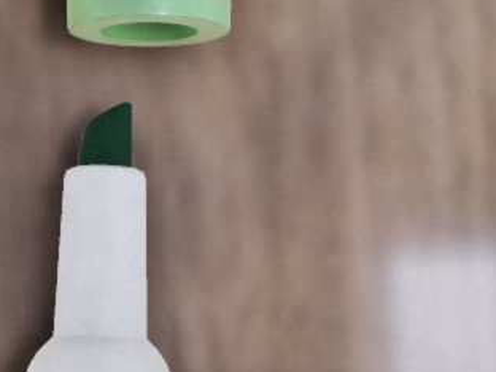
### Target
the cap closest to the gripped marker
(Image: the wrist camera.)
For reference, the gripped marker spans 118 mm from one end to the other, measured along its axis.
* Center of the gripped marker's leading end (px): (115, 102)
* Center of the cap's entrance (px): (148, 31)
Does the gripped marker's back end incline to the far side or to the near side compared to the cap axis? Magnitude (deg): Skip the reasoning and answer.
Near side, 1.4°
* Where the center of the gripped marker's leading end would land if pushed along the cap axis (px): (116, 34)
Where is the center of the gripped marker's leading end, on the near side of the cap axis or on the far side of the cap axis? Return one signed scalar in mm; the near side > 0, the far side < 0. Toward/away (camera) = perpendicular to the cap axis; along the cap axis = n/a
-2
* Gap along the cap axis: 7 mm
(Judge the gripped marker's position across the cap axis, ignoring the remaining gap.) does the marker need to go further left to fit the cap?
no
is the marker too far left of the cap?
yes
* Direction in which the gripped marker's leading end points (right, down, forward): [0.03, -1.00, -0.02]
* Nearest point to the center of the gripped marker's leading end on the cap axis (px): (148, 100)
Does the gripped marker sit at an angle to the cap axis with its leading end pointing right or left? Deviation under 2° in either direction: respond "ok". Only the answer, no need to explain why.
ok
